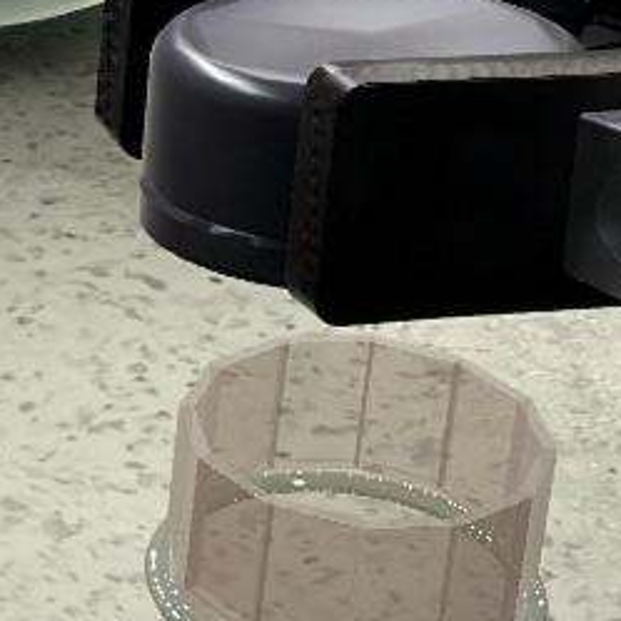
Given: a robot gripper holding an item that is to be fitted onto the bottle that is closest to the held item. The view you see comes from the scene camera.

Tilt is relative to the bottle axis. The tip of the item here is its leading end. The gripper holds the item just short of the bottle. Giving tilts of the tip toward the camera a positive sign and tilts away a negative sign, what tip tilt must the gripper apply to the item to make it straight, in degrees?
-8°
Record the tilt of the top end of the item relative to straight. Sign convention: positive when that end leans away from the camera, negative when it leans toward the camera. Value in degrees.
8°
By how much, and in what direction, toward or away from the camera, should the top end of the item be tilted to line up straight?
8° toward the camera
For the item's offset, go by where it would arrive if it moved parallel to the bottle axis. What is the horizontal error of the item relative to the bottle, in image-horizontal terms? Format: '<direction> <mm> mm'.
left 2.8 mm
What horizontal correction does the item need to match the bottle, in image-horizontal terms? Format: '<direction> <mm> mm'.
right 2.8 mm
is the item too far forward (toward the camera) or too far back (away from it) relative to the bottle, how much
too far forward, 4.1 mm
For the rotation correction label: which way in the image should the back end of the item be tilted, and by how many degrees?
Right, 5°
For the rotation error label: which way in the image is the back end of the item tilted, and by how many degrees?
Left, 5°
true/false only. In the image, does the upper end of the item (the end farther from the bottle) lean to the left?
true
